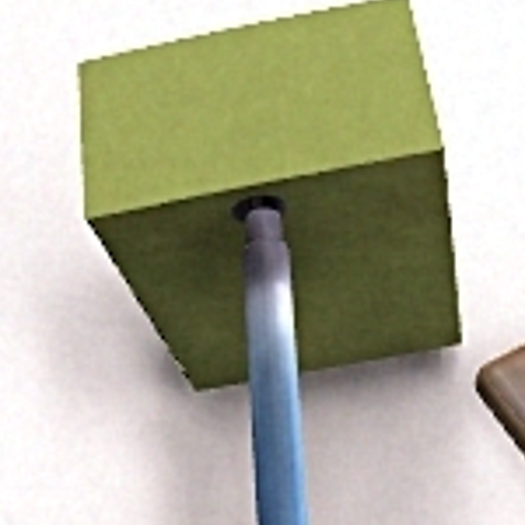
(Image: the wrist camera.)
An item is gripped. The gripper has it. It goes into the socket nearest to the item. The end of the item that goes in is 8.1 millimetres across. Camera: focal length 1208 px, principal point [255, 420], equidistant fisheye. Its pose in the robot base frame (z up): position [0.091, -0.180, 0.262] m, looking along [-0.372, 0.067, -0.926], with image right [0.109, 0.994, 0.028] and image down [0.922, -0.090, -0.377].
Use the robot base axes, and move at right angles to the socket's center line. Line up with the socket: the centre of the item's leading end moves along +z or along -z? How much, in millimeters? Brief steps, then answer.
Move right ≈ -0.6 mm, along [0.00, 0.99, 0.10]
Move to the far side ≈ 2.7 mm, along [0.00, 0.10, -0.99]
z: -0.6 × 0.1 + 2.7 × -0.99 = -2.7 mm
So: -z, 2.7 mm
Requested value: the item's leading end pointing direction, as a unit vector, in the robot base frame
[-0.99, 0.05, 0.10]
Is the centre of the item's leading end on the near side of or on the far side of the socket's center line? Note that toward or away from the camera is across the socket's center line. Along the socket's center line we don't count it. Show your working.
Leading end at [263, 215], socket at [258, 210]
Gap along the axis ≈ 2.9 mm
Pushed straight in, it lands at [261, 201]
Its miss has a component of 8.0 px to the near side
Scale that way ≈ 2.98 px/mm
Offset = 8.0 / 2.98 = 2.7 mm
So: near side
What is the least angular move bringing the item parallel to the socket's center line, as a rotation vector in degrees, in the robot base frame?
[0, -6, 3]
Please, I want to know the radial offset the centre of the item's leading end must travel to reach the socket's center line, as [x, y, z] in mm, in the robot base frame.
[0.0, -0.4, -2.7]
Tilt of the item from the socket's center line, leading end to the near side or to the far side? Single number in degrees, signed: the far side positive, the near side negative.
-5
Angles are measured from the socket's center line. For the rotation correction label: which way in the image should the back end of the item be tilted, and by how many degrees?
Right, 4°
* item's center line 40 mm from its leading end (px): [277, 436]
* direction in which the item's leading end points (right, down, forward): [-0.05, -0.96, 0.28]
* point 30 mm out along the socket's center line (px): [278, 362]
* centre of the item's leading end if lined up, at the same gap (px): [260, 223]
